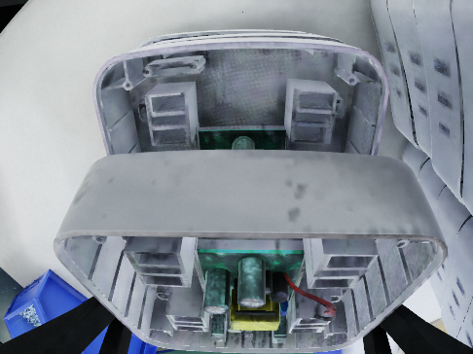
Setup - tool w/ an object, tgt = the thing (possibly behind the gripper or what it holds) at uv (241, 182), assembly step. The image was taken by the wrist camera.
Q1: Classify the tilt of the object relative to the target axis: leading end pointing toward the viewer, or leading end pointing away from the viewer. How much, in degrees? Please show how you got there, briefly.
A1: Leading end at x=250, y=255
20 mm back along its center line: x=249, y=308
If it were straight, that would be at x=250, y=302
The difference has a component of 8.0 px away from the viewer
At about 1.8 px/mm, that's 8.0 / 1.8 = 4.4 mm
Its rear end leans asin(4.4 / 20) = 13° that way, so its leading end points toward the viewer
=> Toward, 13°

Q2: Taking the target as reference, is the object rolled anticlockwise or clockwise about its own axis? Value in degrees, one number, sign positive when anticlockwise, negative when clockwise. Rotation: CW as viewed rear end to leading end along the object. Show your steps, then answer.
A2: Across its leading end, its midline runs from x=125, y=252 to x=374, y=255
Matched to the target, that would run from x=126, y=253 to x=375, y=254
So it's rolled about 1° clockwise
=> -1

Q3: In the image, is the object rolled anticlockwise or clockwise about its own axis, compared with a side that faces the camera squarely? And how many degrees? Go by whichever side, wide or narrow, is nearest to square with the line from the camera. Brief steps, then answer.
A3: Across its leading end, its midline runs from x=125, y=252 to x=374, y=255
Square to the camera, that would run from x=125, y=252 to x=374, y=255
So it's rolled about 0°
=> 0°

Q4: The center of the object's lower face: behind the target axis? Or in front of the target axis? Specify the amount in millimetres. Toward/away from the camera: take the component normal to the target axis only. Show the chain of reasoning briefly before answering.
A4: Leading end at x=250, y=255, target at x=241, y=182
Gap along the axis ≈ 14.6 mm
Pushed straight on, it lands at x=250, y=228
Its miss has a component of 46.0 px away from the viewer
Scale that way ≈ 2.21 px/mm
Offset = 46.0 / 2.21 = 20.8 mm
=> Behind, 20.8 mm

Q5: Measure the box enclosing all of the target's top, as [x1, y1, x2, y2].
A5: [82, 52, 396, 272]

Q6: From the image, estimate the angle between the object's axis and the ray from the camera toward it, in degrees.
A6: 59°

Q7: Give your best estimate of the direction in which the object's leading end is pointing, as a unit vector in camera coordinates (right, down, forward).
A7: [0.04, -0.81, 0.58]

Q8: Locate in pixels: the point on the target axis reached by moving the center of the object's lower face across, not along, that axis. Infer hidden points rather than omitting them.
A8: x=241, y=207

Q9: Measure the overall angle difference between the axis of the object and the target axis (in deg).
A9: 13°
